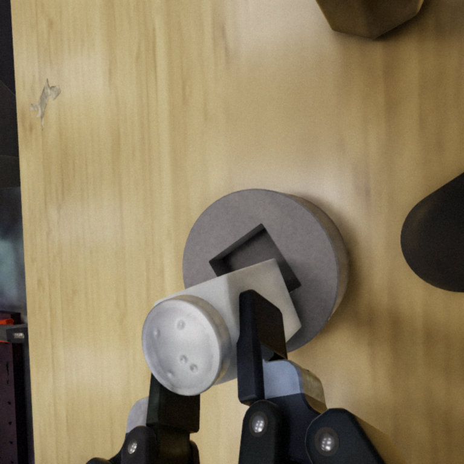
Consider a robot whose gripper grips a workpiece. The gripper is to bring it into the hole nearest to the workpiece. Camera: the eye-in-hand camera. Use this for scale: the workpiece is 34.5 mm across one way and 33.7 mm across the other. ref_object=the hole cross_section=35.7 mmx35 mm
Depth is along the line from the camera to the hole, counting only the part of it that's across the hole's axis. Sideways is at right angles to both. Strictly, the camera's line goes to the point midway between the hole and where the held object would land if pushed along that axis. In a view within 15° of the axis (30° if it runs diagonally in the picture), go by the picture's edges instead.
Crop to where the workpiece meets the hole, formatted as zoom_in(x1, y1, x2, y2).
zoom_in(120, 180, 390, 450)
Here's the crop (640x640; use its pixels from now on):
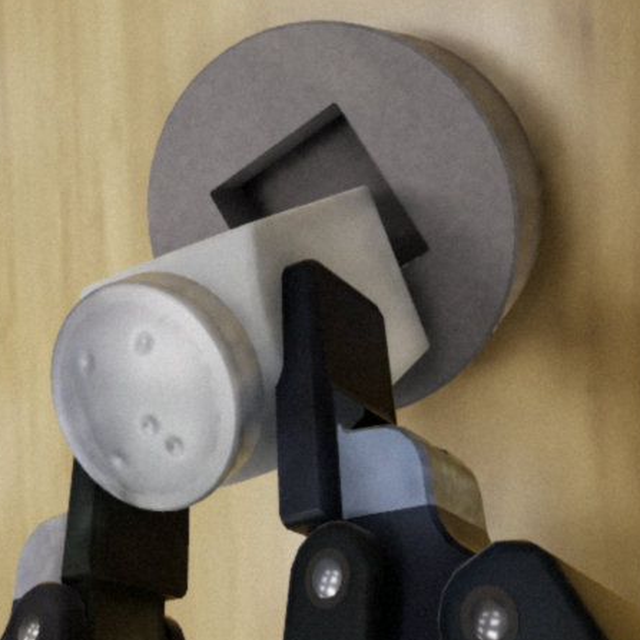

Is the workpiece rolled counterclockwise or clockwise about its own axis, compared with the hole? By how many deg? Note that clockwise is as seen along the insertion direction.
12° clockwise

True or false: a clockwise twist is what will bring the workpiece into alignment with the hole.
False

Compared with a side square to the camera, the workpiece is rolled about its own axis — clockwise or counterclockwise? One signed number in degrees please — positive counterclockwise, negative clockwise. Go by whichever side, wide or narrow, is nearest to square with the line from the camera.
-10

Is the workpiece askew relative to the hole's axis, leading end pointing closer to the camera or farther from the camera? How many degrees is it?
1° closer

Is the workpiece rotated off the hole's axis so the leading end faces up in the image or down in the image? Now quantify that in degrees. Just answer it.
0°

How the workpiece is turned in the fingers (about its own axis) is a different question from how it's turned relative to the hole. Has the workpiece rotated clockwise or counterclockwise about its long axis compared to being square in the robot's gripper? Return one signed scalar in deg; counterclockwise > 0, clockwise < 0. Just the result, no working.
-2
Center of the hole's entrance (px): [313, 220]
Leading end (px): [324, 289]
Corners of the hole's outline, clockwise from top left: [208, 193], [335, 101], [431, 250], [291, 334]

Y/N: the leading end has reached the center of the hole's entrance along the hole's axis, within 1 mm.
Yes
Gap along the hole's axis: 0.4 mm
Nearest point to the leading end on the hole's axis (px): [312, 220]
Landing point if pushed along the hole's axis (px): [325, 288]
